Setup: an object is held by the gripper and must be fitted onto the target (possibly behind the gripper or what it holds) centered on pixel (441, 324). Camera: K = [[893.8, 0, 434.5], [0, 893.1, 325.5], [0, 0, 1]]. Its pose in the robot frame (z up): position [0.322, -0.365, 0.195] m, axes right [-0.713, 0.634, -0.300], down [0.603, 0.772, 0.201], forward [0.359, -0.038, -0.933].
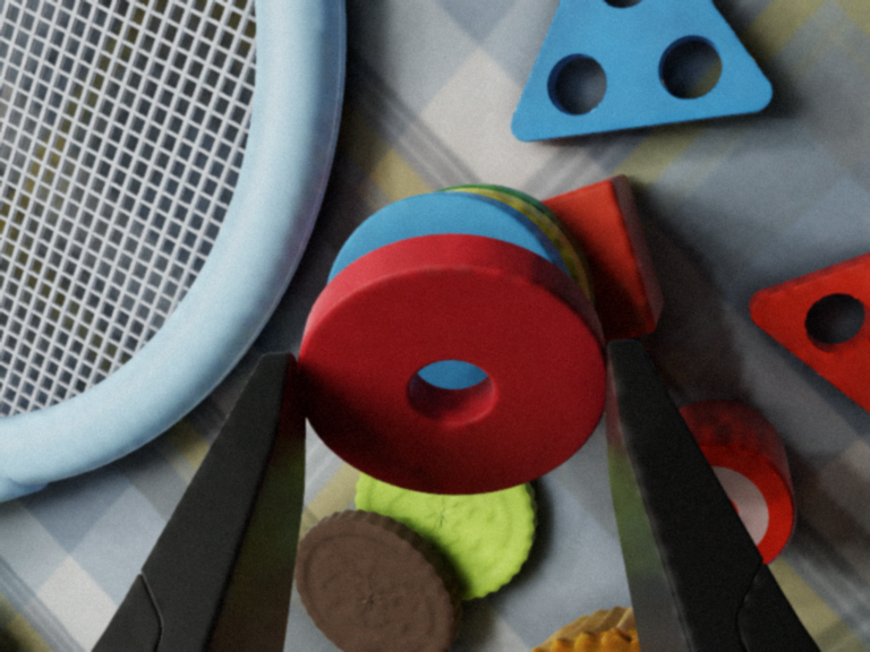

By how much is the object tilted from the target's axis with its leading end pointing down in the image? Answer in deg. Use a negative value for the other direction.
-27
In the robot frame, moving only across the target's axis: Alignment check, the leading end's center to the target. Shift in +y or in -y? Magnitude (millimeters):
5.5 mm -y
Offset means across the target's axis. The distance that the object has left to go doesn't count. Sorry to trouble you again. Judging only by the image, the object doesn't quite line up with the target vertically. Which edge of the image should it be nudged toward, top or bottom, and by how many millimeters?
Top, 0.8 mm
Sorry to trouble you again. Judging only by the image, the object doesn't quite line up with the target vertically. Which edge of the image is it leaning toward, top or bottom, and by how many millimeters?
Bottom, 0.8 mm
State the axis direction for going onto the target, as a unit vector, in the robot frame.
[0.00, 0.00, -1.00]
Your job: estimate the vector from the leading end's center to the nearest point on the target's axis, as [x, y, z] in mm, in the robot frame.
[5.1, -5.5, 0.0]
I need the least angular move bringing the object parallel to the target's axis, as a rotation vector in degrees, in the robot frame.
[29, -7, 0]
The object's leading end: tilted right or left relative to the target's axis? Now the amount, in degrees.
14 degrees left
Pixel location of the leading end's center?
[453, 357]
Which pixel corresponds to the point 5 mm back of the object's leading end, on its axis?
[452, 380]
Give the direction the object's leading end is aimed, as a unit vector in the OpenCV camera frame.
[0.04, -0.63, 0.78]
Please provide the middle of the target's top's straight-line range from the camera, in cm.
15.1 cm
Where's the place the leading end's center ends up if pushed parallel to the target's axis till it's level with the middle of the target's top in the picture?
[484, 331]
